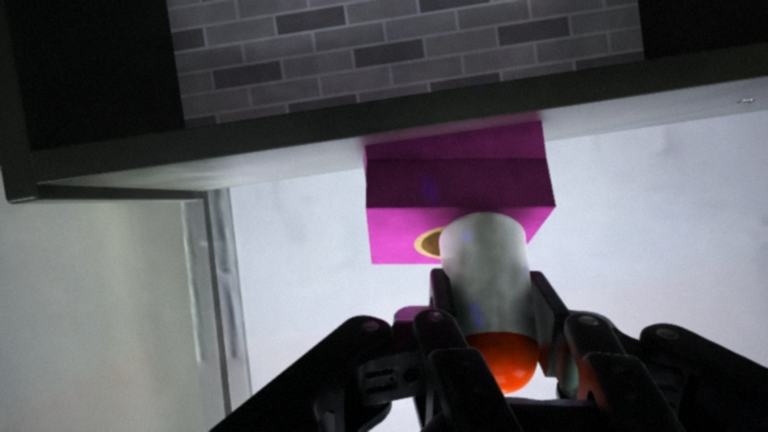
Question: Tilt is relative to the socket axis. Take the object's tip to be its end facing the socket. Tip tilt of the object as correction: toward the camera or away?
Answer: As correction, the tip should be tilted 11° toward the camera.
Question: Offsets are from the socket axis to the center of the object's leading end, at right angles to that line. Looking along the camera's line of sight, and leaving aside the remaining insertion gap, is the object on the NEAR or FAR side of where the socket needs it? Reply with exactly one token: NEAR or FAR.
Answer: NEAR
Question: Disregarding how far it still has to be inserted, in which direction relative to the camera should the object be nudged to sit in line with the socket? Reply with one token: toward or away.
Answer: away
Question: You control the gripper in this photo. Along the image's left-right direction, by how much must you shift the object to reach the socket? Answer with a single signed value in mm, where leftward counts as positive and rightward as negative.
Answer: +8.8 mm
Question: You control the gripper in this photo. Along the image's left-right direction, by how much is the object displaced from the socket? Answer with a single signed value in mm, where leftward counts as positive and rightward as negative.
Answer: -8.8 mm
